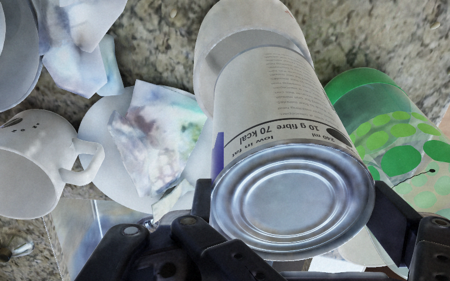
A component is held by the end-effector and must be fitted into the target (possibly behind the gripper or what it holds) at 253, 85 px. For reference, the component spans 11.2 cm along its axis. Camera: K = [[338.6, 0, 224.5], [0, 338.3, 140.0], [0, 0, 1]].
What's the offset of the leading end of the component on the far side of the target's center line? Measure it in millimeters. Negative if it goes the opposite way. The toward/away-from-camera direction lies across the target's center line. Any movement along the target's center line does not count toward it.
6.0
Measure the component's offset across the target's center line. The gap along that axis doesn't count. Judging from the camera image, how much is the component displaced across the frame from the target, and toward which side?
7.4 mm toward the right
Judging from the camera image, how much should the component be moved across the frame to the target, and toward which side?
7.4 mm toward the left
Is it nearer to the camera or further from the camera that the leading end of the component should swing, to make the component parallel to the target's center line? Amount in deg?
Further, 1°
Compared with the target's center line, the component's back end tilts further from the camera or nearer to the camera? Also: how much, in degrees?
Further, 1°
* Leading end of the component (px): x=265, y=95
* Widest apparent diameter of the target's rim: 114 px
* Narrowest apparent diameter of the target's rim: 102 px
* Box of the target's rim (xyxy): [197, 30, 310, 132]
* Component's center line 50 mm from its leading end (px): x=274, y=133
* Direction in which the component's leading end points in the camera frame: [0.00, -0.57, 0.82]
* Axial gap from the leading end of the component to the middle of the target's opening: 6.3 mm
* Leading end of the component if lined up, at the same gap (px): x=254, y=89
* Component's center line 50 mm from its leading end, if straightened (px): x=273, y=132
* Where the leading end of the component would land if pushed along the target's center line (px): x=265, y=91
